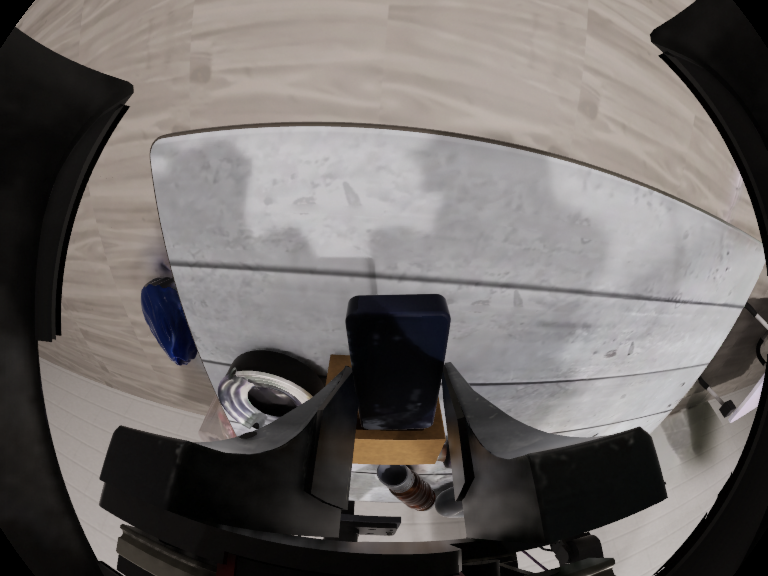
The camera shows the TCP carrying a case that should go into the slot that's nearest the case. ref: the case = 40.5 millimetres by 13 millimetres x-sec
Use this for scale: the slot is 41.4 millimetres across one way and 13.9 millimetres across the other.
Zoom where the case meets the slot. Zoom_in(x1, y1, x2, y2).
zoom_in(310, 240, 520, 450)
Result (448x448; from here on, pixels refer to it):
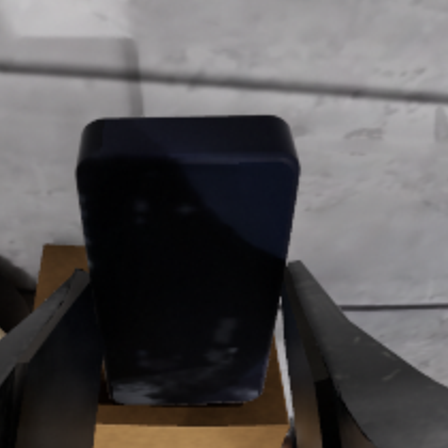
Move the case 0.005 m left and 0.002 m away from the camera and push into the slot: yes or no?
No. Tilt the case's back end 5° right and 4° away from the camera, pivoting on its leading end. Then make that move, and slide it straight in.
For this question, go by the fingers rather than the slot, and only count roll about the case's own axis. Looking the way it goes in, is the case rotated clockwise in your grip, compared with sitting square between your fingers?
No
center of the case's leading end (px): x=185, y=385
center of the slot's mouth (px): x=168, y=386
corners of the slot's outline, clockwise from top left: x=95, y=363, x=239, y=366, x=244, y=406, x=92, y=404
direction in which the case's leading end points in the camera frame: [0.02, 0.82, 0.58]
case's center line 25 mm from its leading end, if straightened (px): x=195, y=330
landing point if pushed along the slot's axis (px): x=183, y=394
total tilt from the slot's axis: 6°
